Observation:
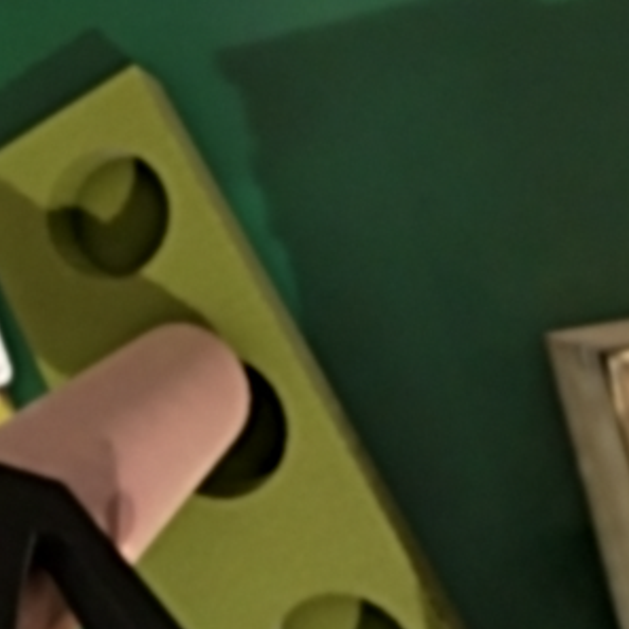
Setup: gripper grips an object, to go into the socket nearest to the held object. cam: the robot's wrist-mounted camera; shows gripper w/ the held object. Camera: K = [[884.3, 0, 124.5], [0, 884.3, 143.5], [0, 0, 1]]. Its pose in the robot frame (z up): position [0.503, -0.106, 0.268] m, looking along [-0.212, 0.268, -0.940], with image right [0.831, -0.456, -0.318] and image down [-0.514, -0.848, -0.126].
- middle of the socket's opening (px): [217, 426]
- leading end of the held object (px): [185, 388]
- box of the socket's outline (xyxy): [150, 354, 287, 499]
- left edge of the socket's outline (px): [149, 422]
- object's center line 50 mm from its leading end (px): [111, 452]
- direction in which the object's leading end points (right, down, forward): [0.38, -0.02, 0.92]
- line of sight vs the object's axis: 24.7°
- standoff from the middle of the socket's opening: 5.2 mm
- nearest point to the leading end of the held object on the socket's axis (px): [212, 429]
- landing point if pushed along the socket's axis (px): [189, 386]
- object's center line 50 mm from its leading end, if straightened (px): [126, 420]
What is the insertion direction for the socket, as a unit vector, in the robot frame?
[0.00, 0.00, -1.00]
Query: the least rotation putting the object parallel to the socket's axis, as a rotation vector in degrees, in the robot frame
[-5, 8, 0]
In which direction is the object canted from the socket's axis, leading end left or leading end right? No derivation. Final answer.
right
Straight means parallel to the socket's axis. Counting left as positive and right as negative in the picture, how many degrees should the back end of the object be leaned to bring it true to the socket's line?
-4.1°
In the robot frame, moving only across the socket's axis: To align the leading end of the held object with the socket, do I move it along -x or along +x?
+x
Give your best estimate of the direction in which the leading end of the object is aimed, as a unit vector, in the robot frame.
[0.13, 0.09, -0.99]
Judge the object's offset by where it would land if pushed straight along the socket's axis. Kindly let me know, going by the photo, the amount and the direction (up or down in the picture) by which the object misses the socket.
Up, 10.1 mm
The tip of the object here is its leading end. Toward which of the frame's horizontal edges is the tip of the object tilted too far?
Toward the top edge
